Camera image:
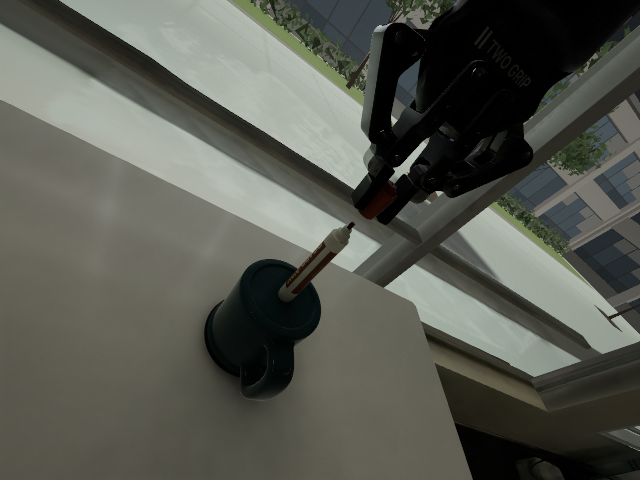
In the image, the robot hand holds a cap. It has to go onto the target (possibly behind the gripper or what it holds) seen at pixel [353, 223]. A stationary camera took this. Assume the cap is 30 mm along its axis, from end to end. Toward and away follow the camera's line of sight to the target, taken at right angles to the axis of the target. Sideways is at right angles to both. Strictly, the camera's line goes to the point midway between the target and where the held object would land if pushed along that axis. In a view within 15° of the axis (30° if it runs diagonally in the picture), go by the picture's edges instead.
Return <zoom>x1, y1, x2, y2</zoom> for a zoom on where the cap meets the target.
<zoom>330, 170, 430, 270</zoom>
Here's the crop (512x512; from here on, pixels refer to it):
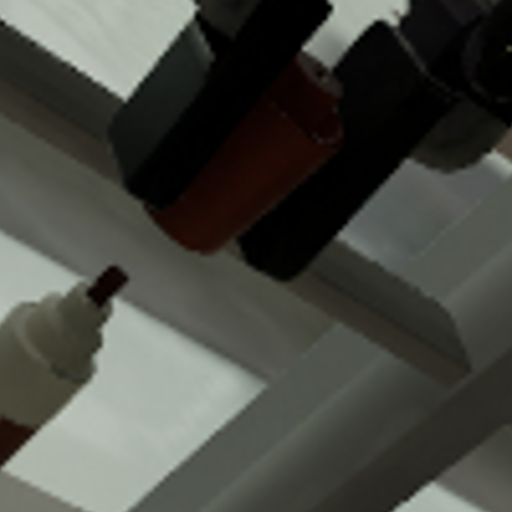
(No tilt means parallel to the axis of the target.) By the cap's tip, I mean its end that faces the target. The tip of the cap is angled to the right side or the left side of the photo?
It is angled to the left side.
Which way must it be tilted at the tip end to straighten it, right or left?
right
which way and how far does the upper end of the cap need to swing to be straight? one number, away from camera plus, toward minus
+5°
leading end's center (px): [177, 209]
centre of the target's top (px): [119, 273]
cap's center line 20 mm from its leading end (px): [268, 122]
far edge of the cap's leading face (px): [195, 191]
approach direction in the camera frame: [-0.57, 0.63, 0.53]
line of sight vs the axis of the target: 65 degrees
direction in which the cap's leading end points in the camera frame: [-0.56, 0.57, 0.60]
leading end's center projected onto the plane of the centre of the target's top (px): [118, 272]
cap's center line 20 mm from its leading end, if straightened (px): [267, 115]
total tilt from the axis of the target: 5 degrees
